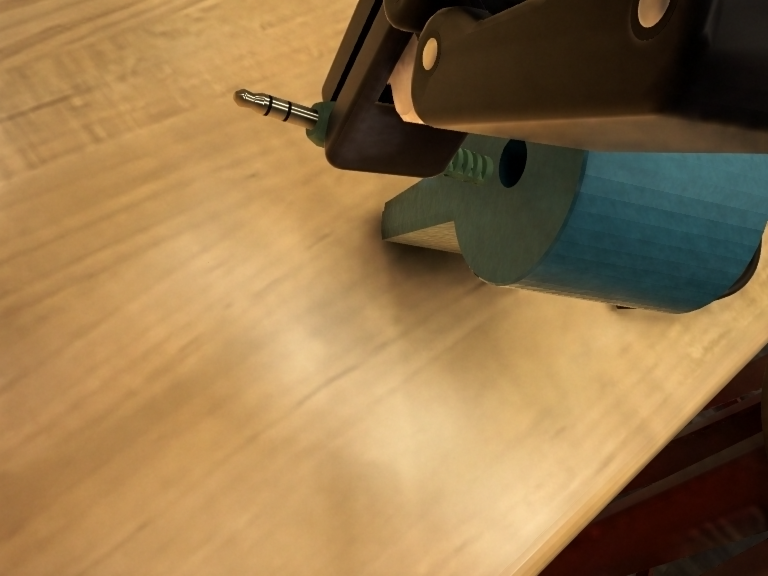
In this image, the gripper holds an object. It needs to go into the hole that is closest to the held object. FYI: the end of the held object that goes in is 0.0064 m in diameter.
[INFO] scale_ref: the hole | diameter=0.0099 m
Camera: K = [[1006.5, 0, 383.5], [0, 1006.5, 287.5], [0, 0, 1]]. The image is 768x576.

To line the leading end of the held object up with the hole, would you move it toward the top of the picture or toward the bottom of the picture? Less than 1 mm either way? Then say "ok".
up
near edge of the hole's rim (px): [525, 164]
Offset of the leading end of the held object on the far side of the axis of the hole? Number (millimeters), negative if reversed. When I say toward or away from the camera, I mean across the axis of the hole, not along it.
0.6
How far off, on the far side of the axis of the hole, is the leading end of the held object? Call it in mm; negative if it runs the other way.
0.6
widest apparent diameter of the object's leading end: 31 px
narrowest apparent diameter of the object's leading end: 17 px
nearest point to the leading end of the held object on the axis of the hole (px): [489, 156]
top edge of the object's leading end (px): [488, 156]
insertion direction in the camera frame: [0.90, 0.14, 0.41]
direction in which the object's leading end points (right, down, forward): [0.85, 0.19, 0.50]
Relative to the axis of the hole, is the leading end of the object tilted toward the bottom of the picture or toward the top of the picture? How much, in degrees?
4 degrees down
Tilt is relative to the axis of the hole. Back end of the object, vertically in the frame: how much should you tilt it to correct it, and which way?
4°, down
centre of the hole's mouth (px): [512, 161]
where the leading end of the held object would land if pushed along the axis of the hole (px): [507, 176]
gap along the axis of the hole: 5.1 mm
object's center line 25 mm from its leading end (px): [370, 137]
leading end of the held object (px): [484, 171]
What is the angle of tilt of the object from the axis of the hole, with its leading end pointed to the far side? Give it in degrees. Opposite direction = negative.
6
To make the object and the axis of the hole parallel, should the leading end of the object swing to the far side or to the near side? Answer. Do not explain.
near side
